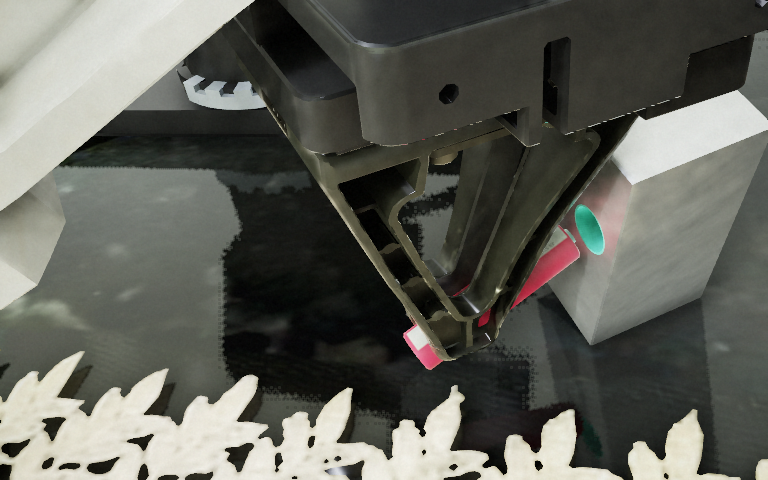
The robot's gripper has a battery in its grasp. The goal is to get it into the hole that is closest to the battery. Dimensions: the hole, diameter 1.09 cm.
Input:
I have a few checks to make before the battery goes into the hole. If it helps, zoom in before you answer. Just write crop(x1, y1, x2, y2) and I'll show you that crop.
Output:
crop(530, 160, 630, 260)
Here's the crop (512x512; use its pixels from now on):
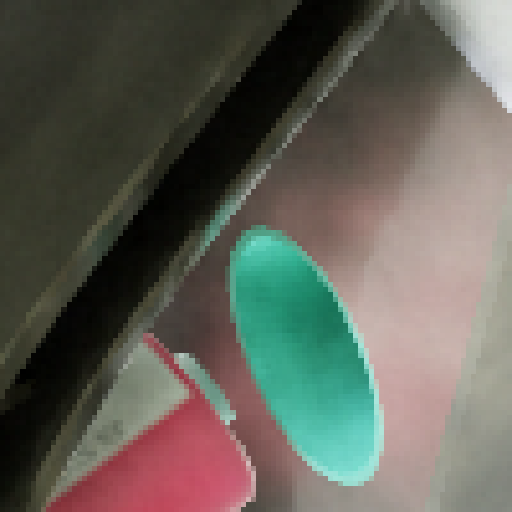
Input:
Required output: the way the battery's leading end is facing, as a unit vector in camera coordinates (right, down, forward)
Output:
[0.80, -0.61, -0.01]
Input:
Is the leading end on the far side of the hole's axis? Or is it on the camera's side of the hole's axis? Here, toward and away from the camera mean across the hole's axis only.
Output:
Far side
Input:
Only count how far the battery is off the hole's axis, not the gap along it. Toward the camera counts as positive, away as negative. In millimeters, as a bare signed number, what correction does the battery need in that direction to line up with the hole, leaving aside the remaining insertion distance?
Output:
6
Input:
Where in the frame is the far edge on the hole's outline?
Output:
(256, 376)
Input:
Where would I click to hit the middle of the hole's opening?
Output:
(304, 356)
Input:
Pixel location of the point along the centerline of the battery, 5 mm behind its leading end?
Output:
(118, 453)
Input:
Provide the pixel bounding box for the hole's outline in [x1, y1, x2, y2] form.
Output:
[235, 237, 375, 475]
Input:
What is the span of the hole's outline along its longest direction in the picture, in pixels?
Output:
254
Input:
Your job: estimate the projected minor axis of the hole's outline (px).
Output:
105
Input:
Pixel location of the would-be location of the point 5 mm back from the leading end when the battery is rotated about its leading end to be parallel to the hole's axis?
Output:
(109, 426)
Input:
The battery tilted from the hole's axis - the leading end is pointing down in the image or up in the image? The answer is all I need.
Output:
Up
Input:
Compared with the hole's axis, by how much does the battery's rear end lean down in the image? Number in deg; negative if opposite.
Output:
15
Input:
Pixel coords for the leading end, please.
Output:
(208, 385)
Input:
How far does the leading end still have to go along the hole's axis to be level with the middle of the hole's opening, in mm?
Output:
2 mm
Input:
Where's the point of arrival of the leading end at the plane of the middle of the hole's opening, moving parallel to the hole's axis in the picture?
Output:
(244, 370)
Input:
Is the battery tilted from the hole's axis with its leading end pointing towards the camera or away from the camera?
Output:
Towards
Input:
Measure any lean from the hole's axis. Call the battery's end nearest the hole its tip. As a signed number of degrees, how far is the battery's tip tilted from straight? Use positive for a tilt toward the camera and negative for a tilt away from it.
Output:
+13°
